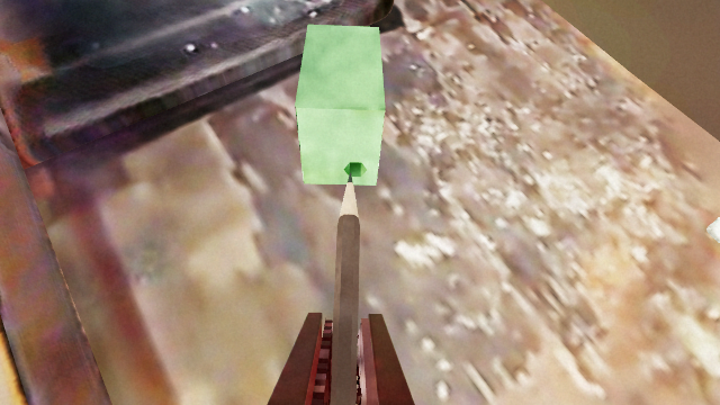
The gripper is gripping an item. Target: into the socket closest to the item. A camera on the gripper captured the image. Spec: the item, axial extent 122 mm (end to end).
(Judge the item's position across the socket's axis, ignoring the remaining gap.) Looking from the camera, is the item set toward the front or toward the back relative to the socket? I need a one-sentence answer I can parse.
It is set toward the front.

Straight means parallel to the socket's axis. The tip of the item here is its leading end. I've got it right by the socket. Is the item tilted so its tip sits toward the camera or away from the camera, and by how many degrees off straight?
Tip toward the camera, 14.9°

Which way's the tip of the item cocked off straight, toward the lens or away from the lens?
Toward

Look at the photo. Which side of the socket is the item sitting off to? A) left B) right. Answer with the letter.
A

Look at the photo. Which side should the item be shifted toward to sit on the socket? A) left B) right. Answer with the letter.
B
